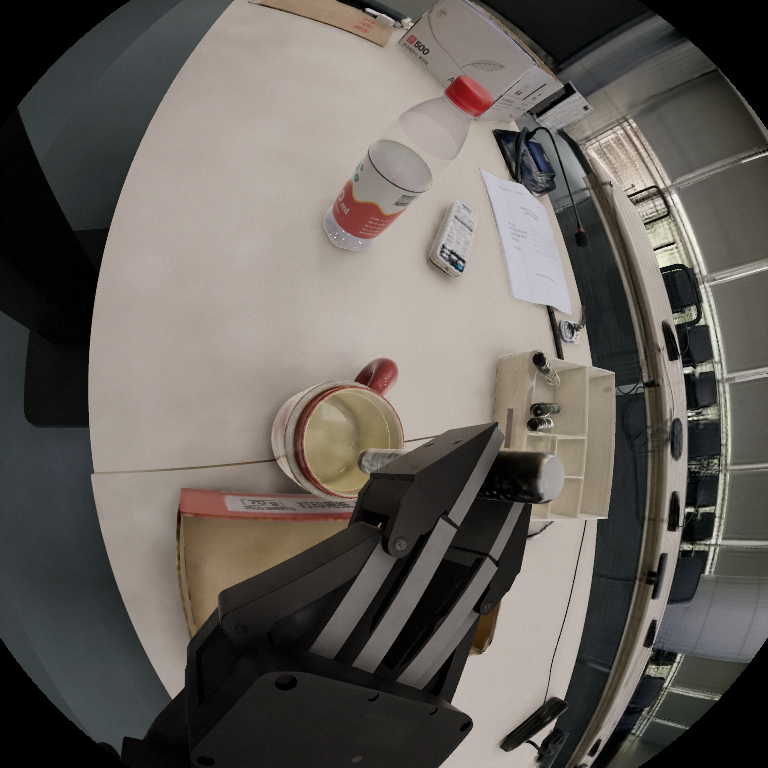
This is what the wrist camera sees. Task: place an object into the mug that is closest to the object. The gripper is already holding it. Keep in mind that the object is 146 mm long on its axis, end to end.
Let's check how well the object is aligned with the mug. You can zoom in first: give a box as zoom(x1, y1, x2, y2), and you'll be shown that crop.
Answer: zoom(210, 310, 470, 570)
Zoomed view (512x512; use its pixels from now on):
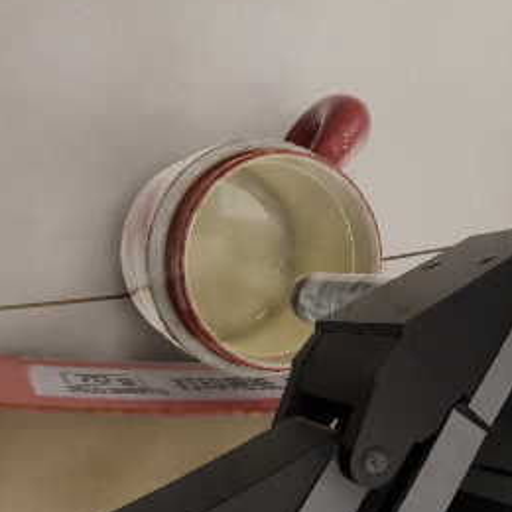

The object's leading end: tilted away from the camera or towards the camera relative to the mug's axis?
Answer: Away

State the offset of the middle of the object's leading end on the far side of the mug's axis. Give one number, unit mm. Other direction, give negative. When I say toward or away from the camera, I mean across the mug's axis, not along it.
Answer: 7.2

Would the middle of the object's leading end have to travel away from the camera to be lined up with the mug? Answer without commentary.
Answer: No
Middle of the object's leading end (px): (305, 297)
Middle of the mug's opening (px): (288, 262)
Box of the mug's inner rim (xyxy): [187, 157, 378, 365]
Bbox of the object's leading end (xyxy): [284, 275, 325, 318]
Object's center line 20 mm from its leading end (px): (329, 300)
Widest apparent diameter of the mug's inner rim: 209 px
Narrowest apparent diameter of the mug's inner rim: 190 px
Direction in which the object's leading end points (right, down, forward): [-0.44, 0.17, 0.88]
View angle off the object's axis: 23°
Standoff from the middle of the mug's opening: 2.5 mm
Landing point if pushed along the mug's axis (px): (302, 296)
